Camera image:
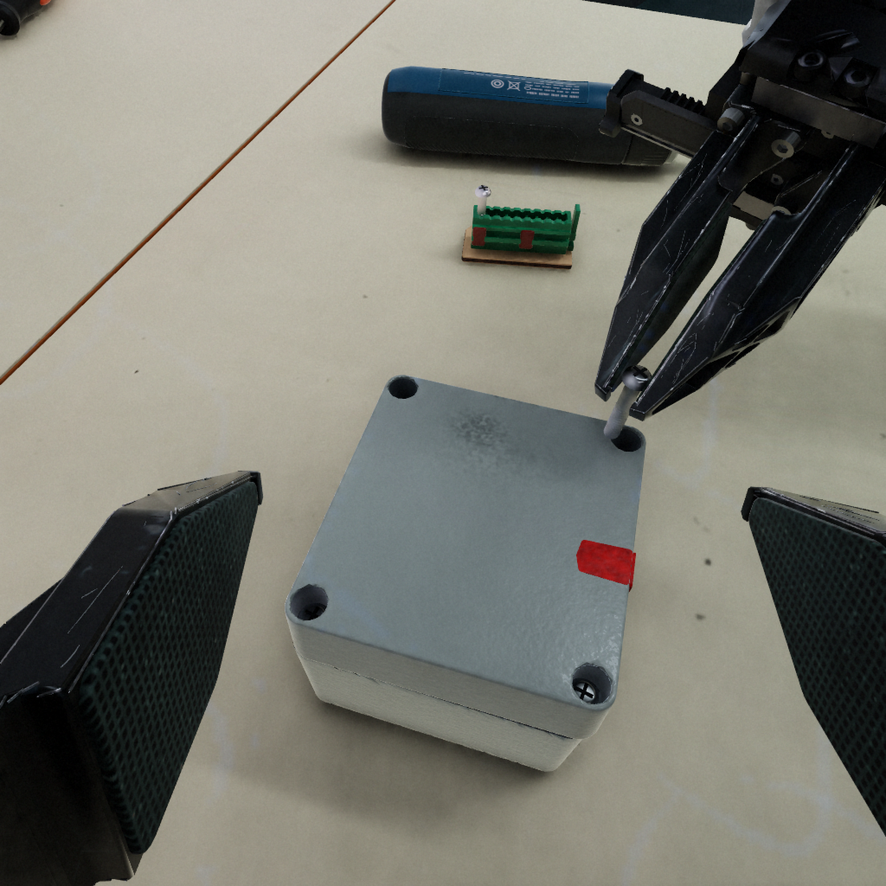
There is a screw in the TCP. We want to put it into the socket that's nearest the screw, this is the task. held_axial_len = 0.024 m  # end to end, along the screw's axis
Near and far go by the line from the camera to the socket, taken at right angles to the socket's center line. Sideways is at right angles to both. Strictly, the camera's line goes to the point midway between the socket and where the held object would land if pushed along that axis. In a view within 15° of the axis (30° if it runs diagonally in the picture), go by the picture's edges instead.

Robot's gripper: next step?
Swing the screw's top 3.6 degrees left, pivoting on its lower end. Move the screw 4.4 mm right and 2.5 mm farther from the camera. Then push it straight in.
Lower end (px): (610, 434)
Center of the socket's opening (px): (626, 439)
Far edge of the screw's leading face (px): (612, 428)
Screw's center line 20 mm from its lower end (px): (634, 383)
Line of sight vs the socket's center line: 41.6 degrees
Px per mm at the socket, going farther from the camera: 2.8
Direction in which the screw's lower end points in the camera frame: [-0.09, 0.61, 0.79]
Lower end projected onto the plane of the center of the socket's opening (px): (608, 440)
